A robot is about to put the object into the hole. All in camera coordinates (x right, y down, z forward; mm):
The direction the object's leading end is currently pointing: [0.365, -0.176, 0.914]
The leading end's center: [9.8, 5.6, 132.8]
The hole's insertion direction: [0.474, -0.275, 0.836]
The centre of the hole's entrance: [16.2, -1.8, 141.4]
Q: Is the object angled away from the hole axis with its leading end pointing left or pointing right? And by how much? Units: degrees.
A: Left, 7 deg

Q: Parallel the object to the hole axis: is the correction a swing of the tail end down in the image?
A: Yes

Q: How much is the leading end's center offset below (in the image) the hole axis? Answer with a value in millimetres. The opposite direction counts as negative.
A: +4
